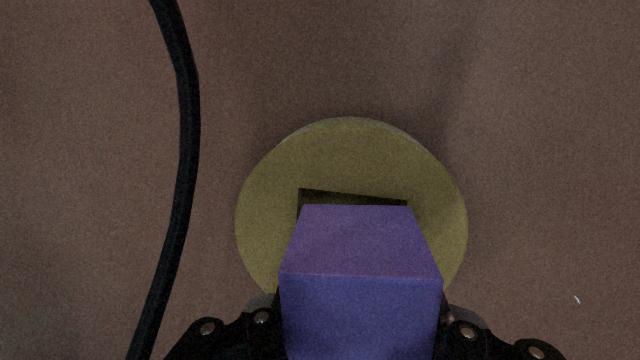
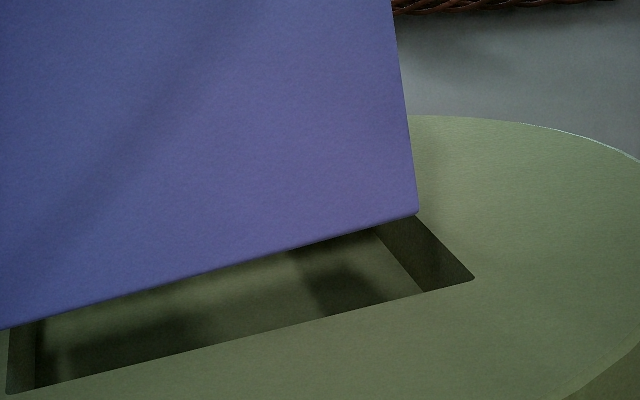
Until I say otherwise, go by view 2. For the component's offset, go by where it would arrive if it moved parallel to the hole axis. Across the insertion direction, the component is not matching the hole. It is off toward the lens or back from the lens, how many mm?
Toward the lens, 0.8 mm.

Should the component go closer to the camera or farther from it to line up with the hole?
Farther

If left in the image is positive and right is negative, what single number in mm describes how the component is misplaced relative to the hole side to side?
+5.5 mm

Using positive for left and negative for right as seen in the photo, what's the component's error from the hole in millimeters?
+5.5 mm

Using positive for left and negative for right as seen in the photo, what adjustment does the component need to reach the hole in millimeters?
-5.5 mm

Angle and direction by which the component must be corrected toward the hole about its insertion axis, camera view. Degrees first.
7° clockwise

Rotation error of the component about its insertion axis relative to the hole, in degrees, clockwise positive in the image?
-7
